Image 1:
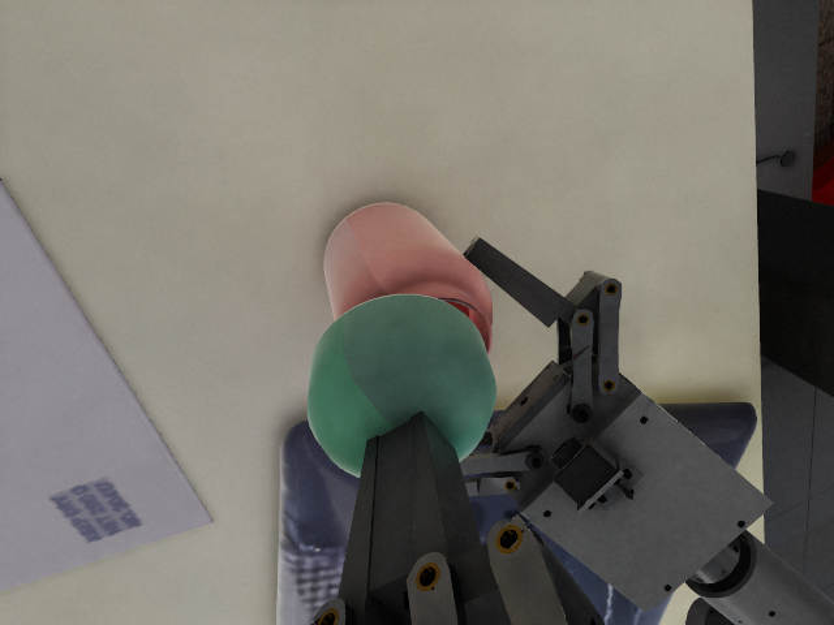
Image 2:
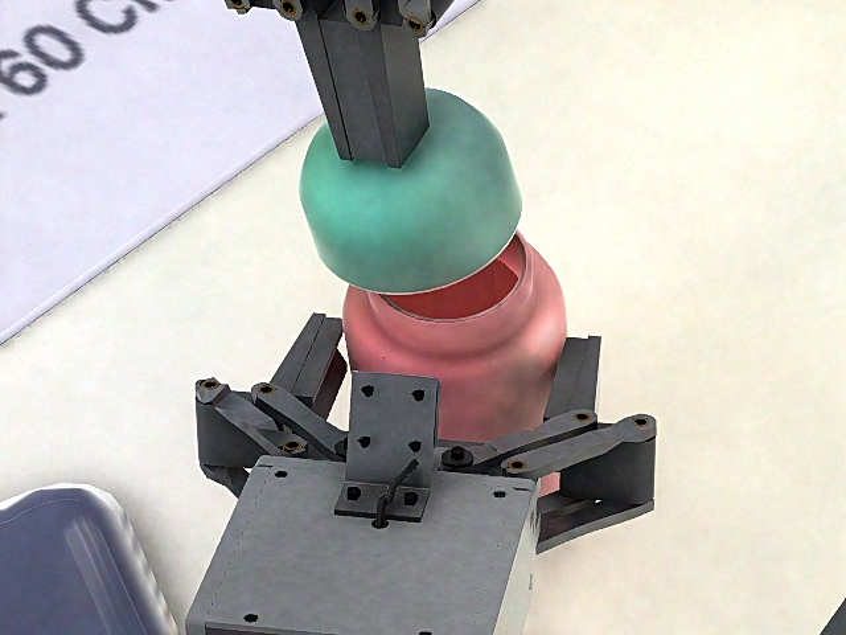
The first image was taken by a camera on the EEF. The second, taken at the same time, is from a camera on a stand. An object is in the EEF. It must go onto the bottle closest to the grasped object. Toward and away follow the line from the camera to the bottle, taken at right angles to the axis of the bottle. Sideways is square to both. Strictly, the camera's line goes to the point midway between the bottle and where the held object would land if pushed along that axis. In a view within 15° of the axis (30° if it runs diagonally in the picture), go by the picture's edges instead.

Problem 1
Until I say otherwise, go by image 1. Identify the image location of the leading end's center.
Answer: (398, 366)

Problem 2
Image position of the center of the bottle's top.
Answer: (432, 352)

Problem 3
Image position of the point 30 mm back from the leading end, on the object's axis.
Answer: (404, 417)

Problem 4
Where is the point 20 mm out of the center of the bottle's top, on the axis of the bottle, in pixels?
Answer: (446, 377)

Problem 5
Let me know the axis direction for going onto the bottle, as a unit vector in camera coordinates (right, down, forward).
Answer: [-0.24, -0.43, 0.87]

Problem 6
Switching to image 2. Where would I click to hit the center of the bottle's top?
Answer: (447, 262)

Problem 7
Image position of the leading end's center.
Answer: (418, 220)

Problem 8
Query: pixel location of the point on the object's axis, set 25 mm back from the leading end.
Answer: (401, 169)

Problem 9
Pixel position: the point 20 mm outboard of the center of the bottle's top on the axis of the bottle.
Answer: (443, 223)

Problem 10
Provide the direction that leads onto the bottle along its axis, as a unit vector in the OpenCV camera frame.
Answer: [0.08, 0.63, 0.77]

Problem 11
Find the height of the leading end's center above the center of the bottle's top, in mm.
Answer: 6.2 mm

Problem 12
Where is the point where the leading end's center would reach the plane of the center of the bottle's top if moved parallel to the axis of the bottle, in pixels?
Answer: (420, 232)

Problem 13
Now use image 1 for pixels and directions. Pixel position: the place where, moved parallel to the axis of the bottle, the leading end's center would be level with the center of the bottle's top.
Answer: (395, 358)

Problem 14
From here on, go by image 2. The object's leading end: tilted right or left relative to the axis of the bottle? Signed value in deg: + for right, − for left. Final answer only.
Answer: 8

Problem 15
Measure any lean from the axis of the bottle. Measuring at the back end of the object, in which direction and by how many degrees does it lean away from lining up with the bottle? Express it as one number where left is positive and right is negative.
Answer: +8°

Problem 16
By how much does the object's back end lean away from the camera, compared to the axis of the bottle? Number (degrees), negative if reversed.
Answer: 5

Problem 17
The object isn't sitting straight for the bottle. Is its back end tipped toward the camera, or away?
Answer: Away

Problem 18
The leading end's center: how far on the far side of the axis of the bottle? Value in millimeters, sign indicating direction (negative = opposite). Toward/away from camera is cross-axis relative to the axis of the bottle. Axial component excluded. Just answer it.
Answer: 14.7

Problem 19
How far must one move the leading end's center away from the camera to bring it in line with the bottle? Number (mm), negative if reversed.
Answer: -14.7

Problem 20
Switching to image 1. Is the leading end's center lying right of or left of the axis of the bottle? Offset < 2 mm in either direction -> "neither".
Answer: left

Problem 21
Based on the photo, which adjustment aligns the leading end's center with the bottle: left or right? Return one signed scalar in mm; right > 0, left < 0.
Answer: 16.0
